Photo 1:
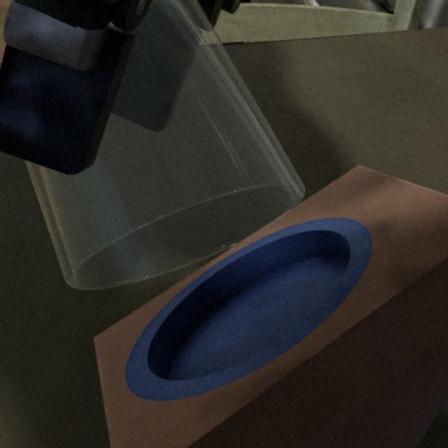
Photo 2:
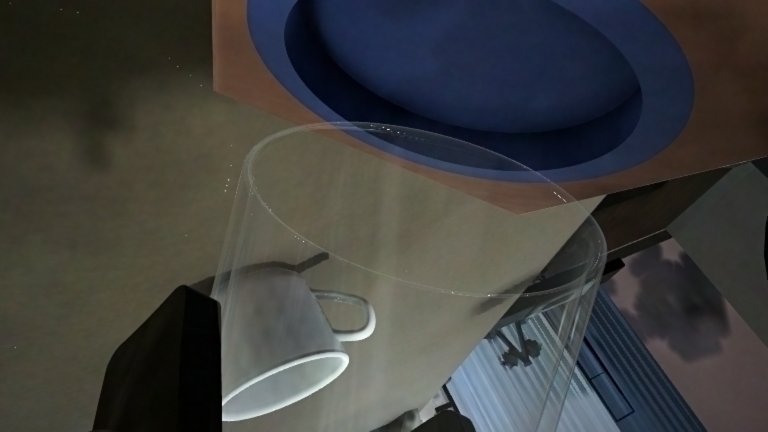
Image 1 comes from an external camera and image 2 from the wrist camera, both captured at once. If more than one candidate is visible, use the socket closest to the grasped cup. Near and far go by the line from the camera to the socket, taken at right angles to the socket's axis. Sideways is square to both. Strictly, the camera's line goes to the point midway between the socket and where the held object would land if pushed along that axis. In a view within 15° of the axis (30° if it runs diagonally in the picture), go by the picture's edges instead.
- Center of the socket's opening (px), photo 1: (249, 297)
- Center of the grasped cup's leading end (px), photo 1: (190, 230)
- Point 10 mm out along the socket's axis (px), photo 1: (233, 274)
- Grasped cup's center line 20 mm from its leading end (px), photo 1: (163, 171)
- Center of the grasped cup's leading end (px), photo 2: (414, 230)
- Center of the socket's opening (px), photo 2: (450, 98)
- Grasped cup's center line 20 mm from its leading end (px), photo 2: (390, 319)
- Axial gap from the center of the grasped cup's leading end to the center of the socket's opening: 30.6 mm
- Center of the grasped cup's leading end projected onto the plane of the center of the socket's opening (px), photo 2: (450, 106)
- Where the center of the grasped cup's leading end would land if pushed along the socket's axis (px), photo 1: (242, 303)
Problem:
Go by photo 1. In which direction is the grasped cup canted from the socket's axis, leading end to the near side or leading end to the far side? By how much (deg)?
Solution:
3.0° to the near side
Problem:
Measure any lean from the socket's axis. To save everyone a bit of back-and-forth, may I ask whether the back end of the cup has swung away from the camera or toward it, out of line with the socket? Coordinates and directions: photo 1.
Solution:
Away
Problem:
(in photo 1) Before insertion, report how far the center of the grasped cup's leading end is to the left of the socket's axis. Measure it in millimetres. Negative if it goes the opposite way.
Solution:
3.0
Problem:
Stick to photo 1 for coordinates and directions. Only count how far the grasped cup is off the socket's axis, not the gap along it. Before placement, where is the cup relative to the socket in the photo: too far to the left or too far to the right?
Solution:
It's too far to the left.
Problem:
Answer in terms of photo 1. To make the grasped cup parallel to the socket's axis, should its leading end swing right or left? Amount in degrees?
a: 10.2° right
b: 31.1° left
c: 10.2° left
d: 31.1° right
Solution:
a
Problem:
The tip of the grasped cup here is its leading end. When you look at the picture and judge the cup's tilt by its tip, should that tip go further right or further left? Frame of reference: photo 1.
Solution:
The tip should go further right.
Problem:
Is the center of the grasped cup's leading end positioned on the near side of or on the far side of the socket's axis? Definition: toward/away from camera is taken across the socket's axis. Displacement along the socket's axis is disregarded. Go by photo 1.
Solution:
Near side
